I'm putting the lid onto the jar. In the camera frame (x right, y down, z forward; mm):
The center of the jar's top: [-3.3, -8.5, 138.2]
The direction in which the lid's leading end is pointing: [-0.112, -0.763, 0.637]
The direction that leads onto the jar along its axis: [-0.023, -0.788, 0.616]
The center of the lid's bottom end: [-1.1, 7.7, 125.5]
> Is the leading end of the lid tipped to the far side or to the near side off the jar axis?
Far side
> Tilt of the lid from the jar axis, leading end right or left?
Left
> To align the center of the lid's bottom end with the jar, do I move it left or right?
Left
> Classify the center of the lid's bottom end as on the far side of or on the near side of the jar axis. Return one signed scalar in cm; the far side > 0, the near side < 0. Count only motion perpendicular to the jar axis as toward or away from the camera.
0.0
